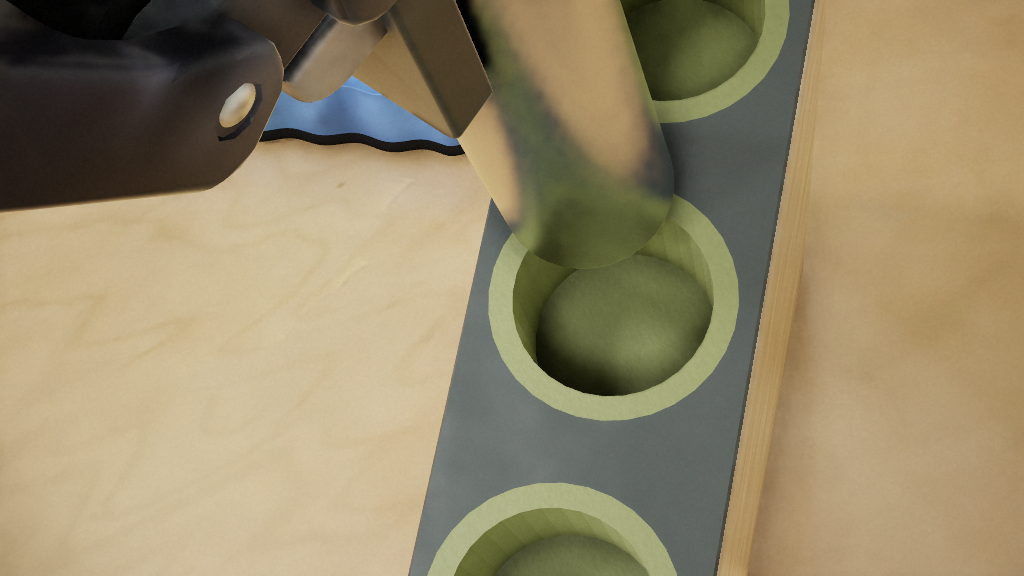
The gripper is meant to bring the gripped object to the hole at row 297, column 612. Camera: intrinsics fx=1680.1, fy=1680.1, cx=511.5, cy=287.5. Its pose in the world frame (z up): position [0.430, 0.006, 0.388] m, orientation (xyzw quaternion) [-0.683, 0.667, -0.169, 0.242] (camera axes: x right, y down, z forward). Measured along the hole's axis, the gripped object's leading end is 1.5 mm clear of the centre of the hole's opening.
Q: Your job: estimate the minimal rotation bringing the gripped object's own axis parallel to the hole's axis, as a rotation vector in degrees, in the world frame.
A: [4, -3, 1]

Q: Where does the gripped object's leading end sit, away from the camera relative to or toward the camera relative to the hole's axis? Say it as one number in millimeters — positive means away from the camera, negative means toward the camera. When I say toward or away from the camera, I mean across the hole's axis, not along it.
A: 16.4

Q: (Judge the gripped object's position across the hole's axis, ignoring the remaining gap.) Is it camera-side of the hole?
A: No.

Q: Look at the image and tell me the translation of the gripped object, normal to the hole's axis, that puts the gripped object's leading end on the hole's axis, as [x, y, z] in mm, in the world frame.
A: [-15.6, -3.3, -4.5]

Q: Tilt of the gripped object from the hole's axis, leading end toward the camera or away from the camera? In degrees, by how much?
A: 4 deg toward

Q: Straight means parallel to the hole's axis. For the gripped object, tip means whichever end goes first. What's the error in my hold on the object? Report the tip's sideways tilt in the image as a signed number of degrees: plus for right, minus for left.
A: 3°

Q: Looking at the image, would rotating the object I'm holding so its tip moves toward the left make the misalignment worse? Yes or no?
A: No

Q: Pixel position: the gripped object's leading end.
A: (589, 191)

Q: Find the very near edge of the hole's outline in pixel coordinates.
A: (642, 391)

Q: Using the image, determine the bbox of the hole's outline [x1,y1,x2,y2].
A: [512, 203, 713, 396]

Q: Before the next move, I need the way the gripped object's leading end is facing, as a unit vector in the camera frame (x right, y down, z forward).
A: [0.22, 0.34, 0.92]

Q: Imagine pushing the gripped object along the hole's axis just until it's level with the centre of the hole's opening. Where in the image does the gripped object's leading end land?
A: (590, 195)

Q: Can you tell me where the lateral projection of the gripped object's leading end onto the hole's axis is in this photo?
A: (611, 294)
